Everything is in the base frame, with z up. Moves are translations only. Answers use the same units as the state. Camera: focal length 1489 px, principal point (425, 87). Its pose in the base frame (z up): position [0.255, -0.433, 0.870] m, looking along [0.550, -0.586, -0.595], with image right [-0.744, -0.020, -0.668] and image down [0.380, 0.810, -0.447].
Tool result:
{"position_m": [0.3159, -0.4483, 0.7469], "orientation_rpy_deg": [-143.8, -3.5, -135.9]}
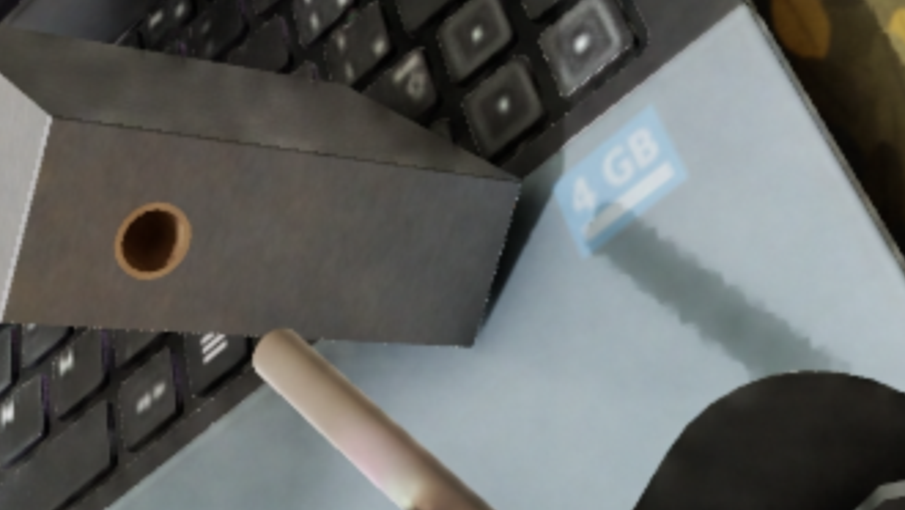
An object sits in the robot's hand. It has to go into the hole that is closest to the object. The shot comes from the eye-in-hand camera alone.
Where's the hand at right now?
[0.3159, -0.4483, 0.7469]
